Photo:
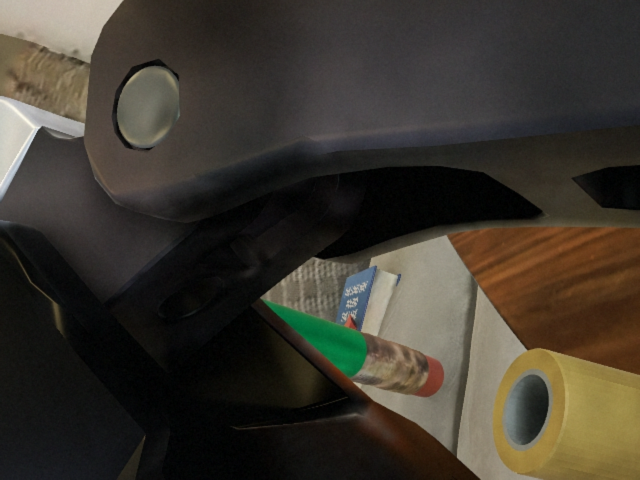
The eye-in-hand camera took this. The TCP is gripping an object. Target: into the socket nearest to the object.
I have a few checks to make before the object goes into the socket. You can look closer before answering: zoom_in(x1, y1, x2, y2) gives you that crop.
zoom_in(250, 170, 560, 480)
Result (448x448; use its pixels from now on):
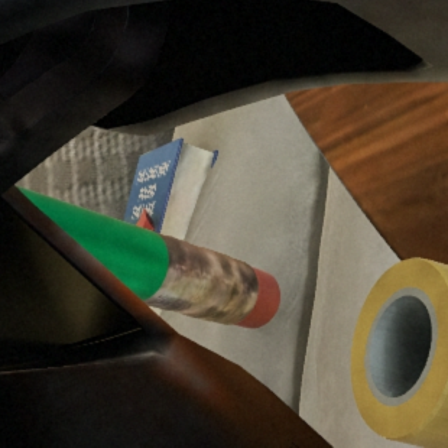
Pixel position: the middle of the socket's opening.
(399, 346)
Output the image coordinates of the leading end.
(258, 300)
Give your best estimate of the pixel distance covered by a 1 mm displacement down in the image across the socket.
7.0
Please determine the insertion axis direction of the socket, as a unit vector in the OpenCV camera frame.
[0.93, 0.27, 0.26]
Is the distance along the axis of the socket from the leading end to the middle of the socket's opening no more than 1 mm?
No
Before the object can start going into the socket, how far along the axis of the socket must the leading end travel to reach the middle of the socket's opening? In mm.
22.8 mm
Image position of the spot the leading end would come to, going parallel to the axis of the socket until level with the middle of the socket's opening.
(397, 335)
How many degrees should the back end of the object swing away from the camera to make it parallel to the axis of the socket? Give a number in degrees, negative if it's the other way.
28
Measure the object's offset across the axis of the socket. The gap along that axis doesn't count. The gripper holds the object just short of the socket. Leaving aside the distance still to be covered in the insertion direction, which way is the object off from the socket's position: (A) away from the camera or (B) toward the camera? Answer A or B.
A
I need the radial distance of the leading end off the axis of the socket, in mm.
1.9
